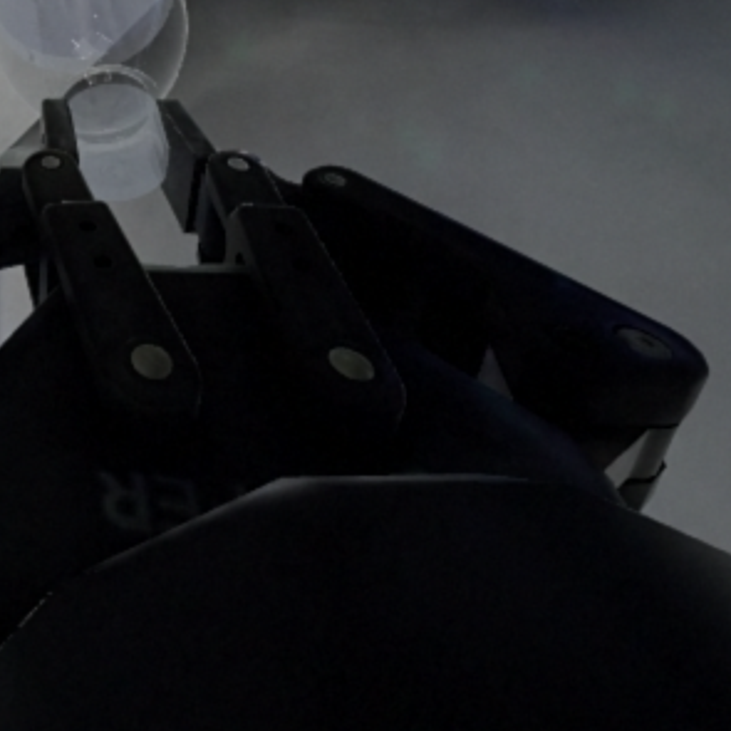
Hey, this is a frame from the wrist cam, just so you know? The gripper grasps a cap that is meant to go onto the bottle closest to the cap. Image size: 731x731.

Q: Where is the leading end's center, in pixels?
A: (108,121)
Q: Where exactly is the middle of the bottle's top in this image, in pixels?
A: (106,113)
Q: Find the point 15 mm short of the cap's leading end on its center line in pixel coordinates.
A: (116,160)
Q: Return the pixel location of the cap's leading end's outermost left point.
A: (59,130)
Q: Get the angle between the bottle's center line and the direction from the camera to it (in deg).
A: 43°
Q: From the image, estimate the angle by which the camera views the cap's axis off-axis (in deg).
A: 45°
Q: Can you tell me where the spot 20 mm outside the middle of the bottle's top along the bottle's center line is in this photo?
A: (117,163)
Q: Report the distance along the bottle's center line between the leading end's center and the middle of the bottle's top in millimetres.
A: 2 mm
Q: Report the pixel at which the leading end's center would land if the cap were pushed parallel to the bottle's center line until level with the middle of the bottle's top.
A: (107,117)
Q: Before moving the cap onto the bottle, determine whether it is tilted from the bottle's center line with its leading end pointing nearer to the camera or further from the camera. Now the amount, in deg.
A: Nearer, 1°
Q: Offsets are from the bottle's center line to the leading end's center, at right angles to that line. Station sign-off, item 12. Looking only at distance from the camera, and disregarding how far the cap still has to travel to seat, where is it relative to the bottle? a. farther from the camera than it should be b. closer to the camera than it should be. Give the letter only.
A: a
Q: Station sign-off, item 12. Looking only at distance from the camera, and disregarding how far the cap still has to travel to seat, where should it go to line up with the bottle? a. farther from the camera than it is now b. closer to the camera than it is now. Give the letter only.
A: b
